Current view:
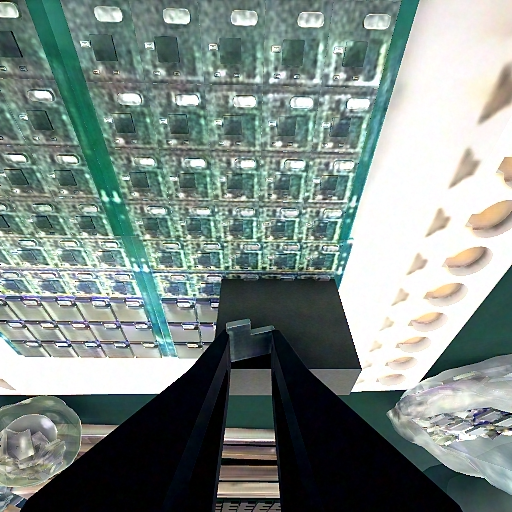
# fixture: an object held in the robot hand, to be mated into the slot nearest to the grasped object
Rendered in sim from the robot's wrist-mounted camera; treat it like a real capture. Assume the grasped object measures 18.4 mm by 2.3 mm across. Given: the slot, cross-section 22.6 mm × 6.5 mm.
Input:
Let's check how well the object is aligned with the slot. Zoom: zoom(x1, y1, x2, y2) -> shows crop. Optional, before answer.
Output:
zoom(160, 290, 290, 420)
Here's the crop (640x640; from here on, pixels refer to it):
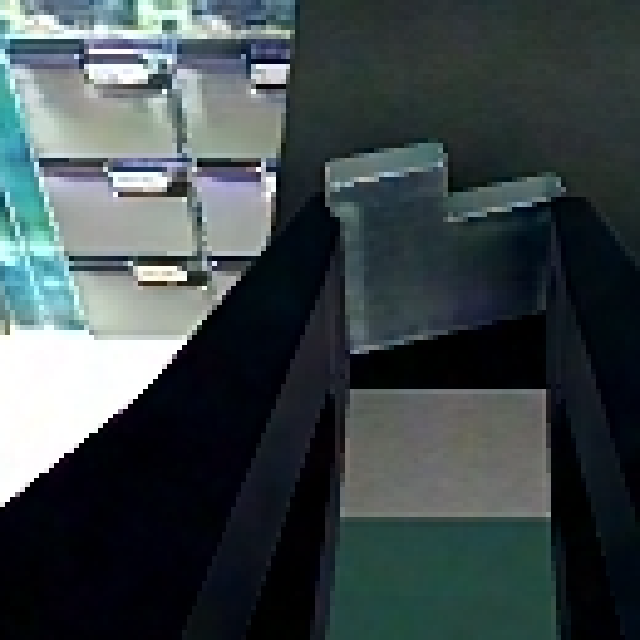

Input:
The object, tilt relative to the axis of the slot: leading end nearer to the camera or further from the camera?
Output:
Nearer

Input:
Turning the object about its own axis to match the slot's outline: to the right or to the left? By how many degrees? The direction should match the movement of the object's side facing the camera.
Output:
Left, 14.7°

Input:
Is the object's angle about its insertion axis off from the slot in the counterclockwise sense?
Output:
Yes.

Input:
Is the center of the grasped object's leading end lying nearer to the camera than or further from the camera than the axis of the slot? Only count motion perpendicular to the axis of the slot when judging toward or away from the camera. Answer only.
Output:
Nearer

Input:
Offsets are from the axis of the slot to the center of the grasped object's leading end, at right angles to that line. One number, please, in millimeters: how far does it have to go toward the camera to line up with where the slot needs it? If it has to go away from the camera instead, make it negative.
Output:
-2.5 mm

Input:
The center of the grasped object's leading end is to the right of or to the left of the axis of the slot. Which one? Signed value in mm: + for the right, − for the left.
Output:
-3.7

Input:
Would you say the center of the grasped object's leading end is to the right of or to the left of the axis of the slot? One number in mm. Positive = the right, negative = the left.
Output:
-3.7

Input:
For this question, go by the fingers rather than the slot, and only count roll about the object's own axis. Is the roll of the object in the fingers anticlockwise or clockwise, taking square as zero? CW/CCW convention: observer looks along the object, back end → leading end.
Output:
Anticlockwise
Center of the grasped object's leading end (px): (448, 323)
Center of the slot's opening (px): (492, 320)
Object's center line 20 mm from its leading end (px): (448, 152)
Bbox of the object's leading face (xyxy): [336, 288, 558, 359]
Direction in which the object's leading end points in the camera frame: [-0.01, 0.84, 0.55]
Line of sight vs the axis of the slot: 29.9°
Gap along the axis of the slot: 3.7 mm
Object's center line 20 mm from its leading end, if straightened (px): (448, 180)
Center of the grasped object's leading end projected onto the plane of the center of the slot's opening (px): (448, 346)
